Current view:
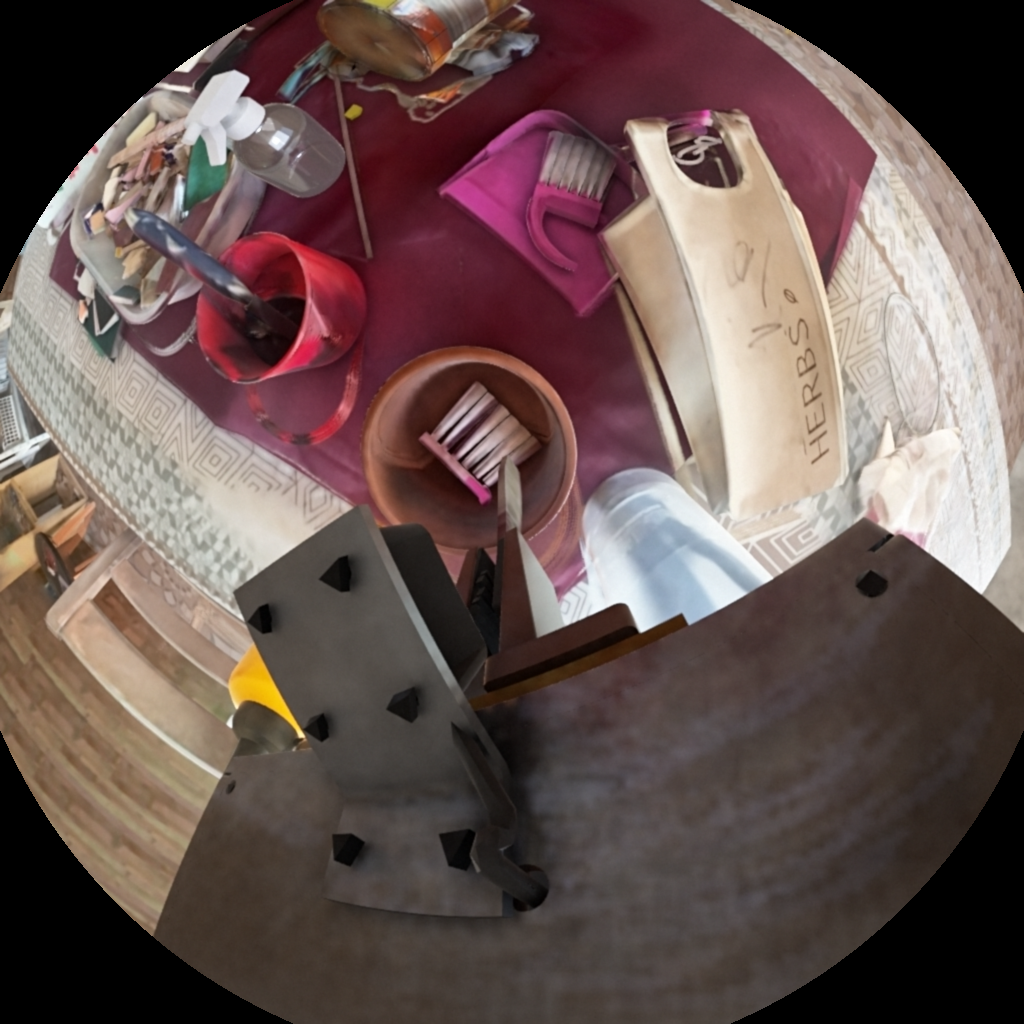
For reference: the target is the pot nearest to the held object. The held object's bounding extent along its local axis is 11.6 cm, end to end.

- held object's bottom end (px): [510, 464]
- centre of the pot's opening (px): [464, 460]
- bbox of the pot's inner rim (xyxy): [368, 358, 566, 549]
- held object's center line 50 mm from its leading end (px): [510, 506]
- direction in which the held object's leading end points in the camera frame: [0.00, -0.47, 0.88]
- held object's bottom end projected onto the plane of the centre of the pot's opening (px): [511, 461]

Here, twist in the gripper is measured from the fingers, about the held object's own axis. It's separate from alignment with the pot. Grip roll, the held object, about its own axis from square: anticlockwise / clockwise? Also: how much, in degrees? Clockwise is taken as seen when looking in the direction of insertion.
anticlockwise, 1°

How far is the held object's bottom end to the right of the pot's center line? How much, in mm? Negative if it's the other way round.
26

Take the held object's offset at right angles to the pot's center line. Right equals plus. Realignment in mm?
-26 mm

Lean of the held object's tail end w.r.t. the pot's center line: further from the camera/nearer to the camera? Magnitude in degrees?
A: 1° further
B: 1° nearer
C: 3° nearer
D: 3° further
D

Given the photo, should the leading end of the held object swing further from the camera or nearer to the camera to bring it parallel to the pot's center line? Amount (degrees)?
further, 3°

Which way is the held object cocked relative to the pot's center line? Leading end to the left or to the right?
left
